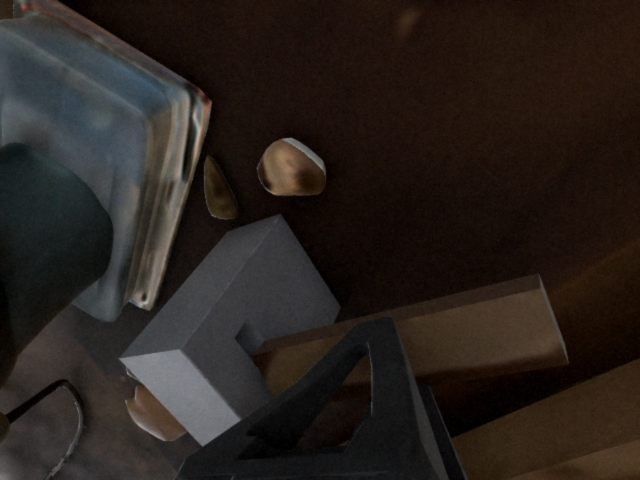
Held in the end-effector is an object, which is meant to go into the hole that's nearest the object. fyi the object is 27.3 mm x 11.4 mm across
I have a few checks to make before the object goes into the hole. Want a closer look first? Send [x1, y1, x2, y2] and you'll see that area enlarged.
[110, 90, 500, 480]
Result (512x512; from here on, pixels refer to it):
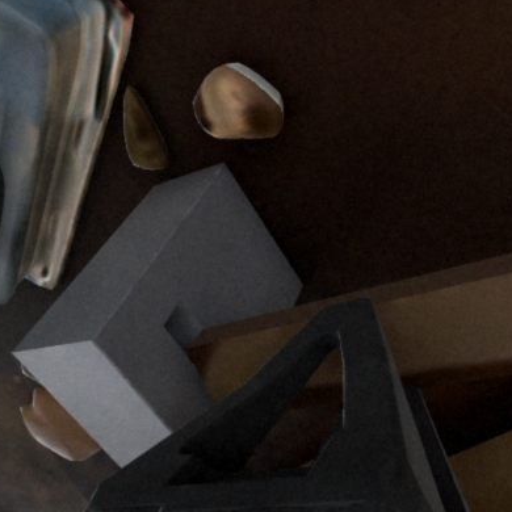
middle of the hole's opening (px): [195, 341]
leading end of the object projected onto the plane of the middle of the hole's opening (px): [198, 375]
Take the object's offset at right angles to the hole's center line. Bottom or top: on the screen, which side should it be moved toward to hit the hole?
top
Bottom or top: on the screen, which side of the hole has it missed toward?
bottom
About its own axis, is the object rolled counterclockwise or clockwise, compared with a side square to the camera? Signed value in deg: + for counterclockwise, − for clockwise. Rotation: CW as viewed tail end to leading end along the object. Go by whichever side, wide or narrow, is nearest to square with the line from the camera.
+28
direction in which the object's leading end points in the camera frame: [-0.84, 0.29, 0.45]
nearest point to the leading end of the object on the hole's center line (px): [209, 340]
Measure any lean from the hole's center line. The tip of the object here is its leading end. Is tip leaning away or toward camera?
toward
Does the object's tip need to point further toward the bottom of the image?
No
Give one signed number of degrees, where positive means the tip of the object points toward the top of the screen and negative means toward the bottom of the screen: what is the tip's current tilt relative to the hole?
-5
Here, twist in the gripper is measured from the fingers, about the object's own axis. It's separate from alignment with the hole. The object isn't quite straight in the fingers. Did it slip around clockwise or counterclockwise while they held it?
It slipped around clockwise, 12 degrees.
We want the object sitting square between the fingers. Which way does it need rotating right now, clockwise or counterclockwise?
It needs rotating counterclockwise, by 12°.
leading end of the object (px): [212, 374]
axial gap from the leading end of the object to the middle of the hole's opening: 6.1 mm
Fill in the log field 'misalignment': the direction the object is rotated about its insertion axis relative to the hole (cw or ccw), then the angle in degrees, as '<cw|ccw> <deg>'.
cw 14
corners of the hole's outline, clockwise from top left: [180, 298], [225, 356], [210, 385], [163, 325]
